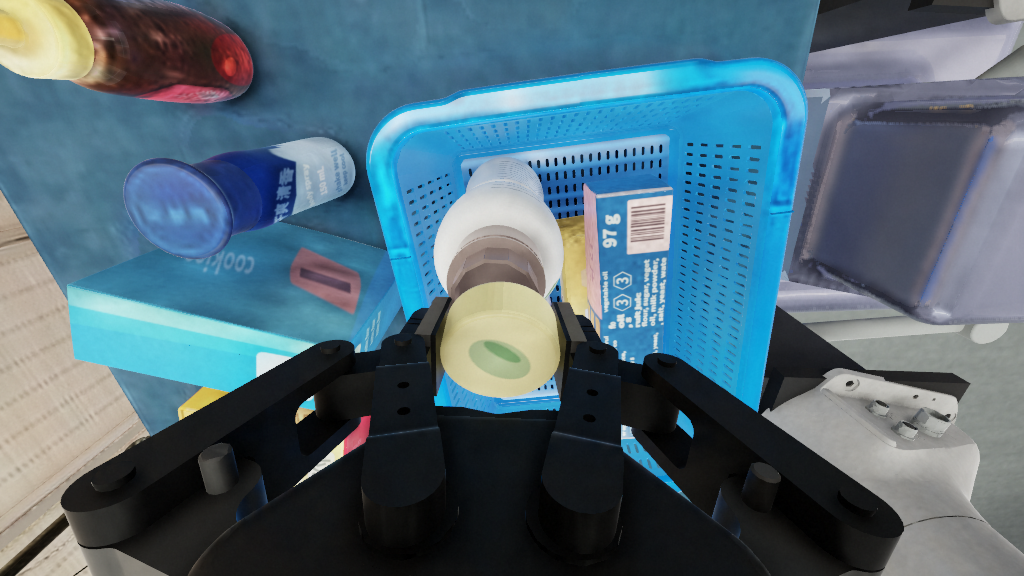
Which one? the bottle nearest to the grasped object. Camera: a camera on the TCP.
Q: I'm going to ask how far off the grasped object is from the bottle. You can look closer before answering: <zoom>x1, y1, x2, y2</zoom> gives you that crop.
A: <zoom>420, 240, 610, 430</zoom>
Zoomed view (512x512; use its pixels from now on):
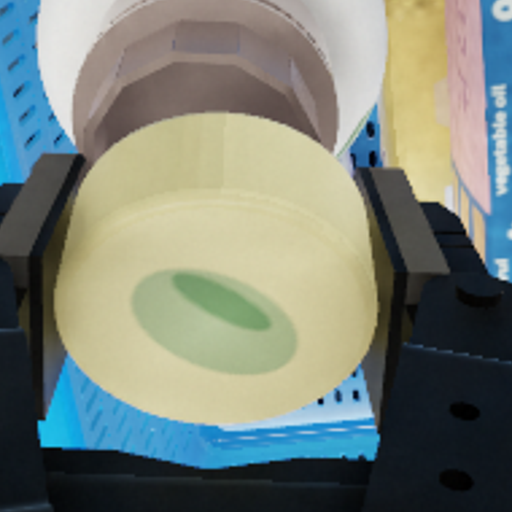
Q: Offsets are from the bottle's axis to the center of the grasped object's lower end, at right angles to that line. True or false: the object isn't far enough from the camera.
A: False
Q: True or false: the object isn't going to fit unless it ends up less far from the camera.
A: True
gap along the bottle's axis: 9.0 mm
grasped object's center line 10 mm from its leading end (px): (217, 279)
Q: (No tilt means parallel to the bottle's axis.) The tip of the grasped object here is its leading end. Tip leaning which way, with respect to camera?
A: Toward the camera.
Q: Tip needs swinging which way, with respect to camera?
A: Away from the camera.
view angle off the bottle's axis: 26°
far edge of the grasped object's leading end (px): (211, 331)
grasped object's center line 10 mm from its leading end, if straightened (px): (218, 267)
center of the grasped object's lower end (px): (220, 228)
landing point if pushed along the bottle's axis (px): (221, 198)
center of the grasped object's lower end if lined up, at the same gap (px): (198, 193)
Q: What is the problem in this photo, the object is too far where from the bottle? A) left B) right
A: B
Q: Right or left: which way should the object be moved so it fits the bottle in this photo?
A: left
